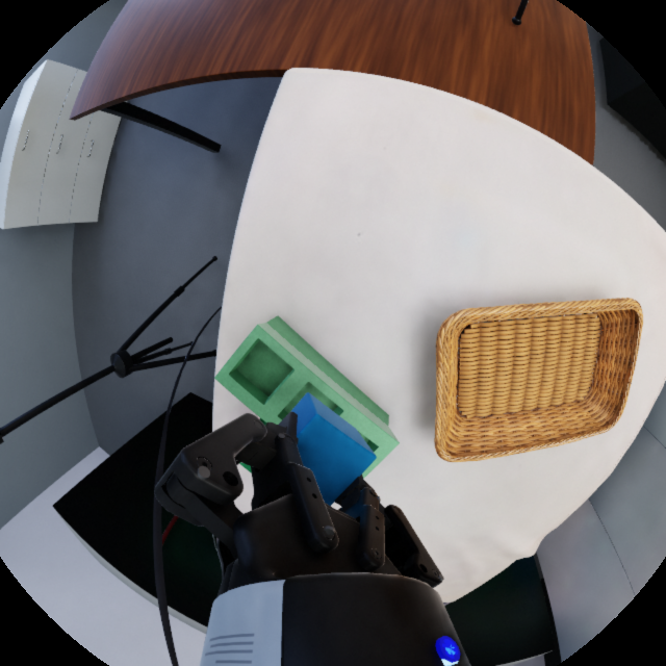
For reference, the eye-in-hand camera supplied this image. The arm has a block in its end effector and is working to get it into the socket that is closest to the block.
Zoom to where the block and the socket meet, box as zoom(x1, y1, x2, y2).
zoom(230, 310, 400, 480)
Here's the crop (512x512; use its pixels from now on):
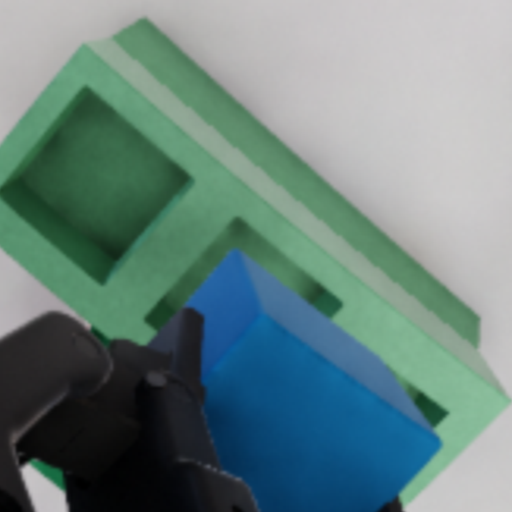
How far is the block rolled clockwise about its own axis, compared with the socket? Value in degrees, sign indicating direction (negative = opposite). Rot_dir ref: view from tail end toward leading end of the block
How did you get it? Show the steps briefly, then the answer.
Across its leading end, its midline runs from (182, 448) to (310, 303)
Matched to the socket, that would run from (181, 447) to (311, 304)
So it's rolled about 0°
Answer: 0
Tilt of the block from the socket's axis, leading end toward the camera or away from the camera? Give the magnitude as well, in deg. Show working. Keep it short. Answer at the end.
Leading end at (245, 378)
30 mm back along its center line: (261, 433)
If it were straight, that would be at (244, 436)
The difference has a component of 3.6 px toward the camera
At about 3.96 px/mm, that's 3.6 / 3.96 = 0.9 mm
Its tail end leans asin(0.9 / 30) = 2° that way, so its leading end points away from the camera
Answer: away, 2°
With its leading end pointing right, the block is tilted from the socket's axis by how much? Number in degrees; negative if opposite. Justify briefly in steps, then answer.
Leading end at (245, 378)
30 mm back along its center line: (261, 433)
If it were straight, that would be at (244, 436)
The difference has a component of 17.4 px right
At about 4.68 px/mm, that's 17.4 / 4.68 = 3.7 mm
Its tail end leans asin(3.7 / 30) = 7° that way, so its leading end points left
Answer: -7
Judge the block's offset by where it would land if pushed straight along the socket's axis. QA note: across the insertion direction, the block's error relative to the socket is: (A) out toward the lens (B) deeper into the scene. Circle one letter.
A
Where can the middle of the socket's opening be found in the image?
(243, 313)
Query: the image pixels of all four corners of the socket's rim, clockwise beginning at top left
(236, 214), (345, 304), (250, 403), (142, 319)
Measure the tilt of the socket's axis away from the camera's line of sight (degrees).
21°
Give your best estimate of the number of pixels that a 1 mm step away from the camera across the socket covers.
2.7
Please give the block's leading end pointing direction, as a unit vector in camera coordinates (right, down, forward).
[-0.19, -0.05, 0.98]
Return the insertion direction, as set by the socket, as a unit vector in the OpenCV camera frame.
[-0.06, -0.07, 1.00]
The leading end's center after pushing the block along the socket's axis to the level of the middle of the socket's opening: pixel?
(247, 274)
